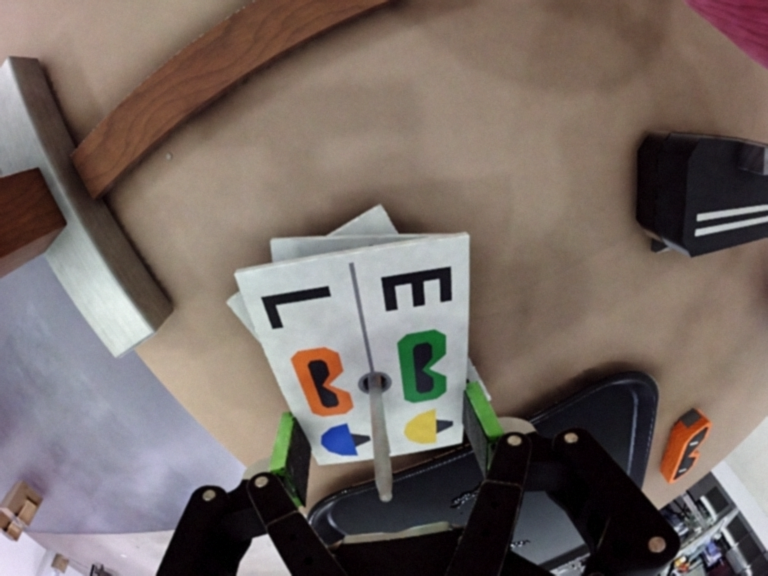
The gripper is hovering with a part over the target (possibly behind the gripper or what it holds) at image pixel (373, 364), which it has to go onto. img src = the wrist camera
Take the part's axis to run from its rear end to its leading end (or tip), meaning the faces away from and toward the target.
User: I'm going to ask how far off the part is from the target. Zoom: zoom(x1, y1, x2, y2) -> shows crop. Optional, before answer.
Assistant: zoom(220, 140, 630, 550)
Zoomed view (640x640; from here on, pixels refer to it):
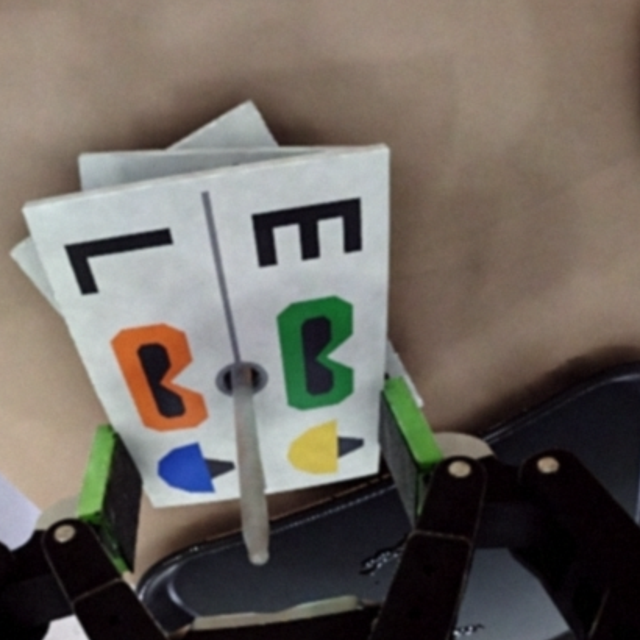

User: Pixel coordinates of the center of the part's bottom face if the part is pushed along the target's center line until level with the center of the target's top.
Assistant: x=238, y=342

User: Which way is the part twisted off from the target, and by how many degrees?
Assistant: Counterclockwise, 7.6°

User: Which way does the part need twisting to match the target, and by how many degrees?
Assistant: Clockwise, 7.6°

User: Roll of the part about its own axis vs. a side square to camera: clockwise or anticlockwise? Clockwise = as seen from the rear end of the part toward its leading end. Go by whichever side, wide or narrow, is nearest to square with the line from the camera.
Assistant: anticlockwise

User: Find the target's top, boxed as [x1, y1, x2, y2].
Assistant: [76, 147, 392, 484]

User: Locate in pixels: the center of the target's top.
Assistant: x=238, y=350

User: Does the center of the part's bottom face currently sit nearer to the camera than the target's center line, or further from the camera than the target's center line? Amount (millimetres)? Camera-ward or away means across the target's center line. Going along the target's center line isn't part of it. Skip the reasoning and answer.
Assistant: 2.9 mm nearer

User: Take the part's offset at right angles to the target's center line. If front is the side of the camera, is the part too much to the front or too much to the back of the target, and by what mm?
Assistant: Too much to the front, 2.9 mm.

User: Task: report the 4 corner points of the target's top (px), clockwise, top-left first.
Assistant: x=76, y=155, x=392, y=147, x=350, y=473, x=131, y=484

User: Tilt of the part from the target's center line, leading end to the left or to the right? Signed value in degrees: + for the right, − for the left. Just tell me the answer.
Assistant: -1.4

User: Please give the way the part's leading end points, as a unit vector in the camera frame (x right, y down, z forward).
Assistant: [-0.11, -0.52, 0.85]

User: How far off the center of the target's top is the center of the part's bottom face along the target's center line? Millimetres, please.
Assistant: 12.2 mm

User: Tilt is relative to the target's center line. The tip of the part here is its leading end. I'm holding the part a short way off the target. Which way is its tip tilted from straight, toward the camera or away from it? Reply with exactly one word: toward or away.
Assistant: toward

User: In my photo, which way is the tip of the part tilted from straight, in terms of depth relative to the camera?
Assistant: Toward the camera

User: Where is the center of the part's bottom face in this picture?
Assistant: x=240, y=370
